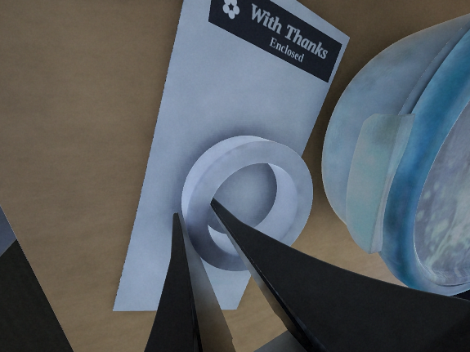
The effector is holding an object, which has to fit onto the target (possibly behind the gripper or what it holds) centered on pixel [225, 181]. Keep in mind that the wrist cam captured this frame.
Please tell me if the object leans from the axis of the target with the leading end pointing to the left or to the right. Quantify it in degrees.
left, 1°
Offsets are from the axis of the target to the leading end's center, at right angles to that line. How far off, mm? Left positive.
-7 mm
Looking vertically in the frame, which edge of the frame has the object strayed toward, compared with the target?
The bottom edge
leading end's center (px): (240, 196)
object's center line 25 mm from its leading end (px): (256, 213)
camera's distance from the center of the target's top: 15.2 cm
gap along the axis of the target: 9 mm
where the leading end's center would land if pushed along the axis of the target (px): (235, 191)
